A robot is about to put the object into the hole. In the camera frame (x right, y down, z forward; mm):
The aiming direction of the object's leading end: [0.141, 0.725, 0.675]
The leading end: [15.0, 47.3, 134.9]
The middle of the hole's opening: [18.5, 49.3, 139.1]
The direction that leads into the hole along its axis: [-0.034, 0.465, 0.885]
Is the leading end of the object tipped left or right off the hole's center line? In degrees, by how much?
10° right

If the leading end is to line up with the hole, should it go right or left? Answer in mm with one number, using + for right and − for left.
+3.6

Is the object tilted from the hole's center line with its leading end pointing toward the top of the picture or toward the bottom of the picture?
down
